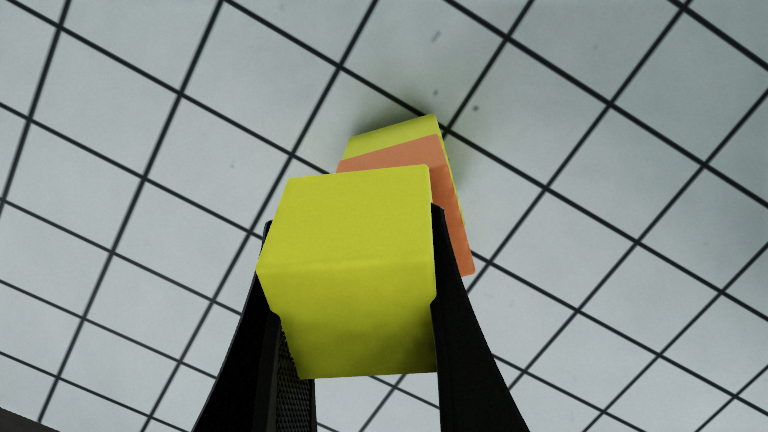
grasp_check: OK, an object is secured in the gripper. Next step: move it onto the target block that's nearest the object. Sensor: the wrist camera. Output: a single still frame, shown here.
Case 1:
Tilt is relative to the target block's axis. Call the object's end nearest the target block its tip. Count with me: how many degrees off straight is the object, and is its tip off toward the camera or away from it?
13 degrees, toward the camera.
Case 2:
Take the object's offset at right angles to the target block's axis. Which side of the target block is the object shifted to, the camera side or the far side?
The camera side, 5.9 mm.
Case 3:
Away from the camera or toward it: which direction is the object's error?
Toward the camera.
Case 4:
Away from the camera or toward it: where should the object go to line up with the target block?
Away from it
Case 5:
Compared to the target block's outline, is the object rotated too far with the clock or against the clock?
with
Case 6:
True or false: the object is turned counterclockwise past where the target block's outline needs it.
False
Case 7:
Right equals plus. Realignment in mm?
9.6 mm
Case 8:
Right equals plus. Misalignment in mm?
-9.6 mm
